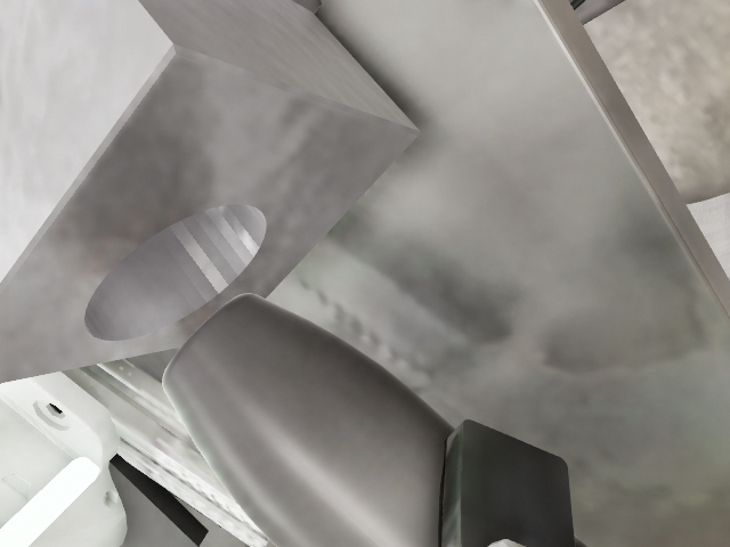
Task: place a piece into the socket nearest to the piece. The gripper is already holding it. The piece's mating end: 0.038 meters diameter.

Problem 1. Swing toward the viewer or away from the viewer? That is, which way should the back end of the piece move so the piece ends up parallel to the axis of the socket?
toward
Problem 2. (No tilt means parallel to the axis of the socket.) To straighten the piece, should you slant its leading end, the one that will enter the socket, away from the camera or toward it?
away
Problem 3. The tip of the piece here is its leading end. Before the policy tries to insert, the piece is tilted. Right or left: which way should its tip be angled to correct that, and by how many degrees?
Right, 11 degrees
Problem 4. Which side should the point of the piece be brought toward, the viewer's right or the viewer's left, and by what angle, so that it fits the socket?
The viewer's right, 11°
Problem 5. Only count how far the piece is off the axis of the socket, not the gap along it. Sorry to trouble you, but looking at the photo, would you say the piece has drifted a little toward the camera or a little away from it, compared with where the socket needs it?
toward
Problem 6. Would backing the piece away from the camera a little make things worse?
No
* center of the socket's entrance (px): (181, 275)
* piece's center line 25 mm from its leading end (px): (298, 421)
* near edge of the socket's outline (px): (154, 235)
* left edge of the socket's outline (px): (91, 335)
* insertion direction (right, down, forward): [-0.61, -0.75, 0.26]
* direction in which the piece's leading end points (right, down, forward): [-0.75, -0.66, 0.08]
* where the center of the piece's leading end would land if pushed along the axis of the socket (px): (165, 281)
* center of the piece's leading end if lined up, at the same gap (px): (220, 328)
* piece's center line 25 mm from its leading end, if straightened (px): (277, 438)
